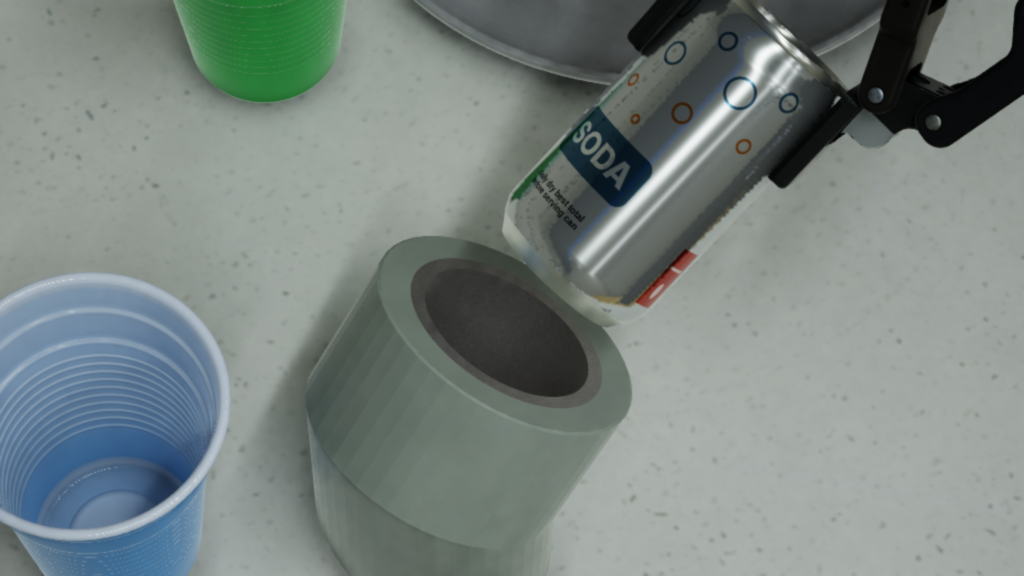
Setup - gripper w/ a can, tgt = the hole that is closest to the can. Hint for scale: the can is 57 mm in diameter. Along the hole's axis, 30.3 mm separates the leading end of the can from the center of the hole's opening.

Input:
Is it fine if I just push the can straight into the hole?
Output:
No. Swing the can's tail end 9° left and 19° to the near side, pivoting on its leading end. Move the can 3.2 mm left and 8.1 mm to the far side. Then slide it straight in.
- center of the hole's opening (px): [507, 331]
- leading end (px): [555, 278]
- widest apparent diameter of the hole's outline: 186 px
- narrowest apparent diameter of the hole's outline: 92 px
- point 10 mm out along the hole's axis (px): [522, 309]
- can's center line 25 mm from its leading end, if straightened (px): [594, 218]
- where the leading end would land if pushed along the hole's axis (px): [508, 347]
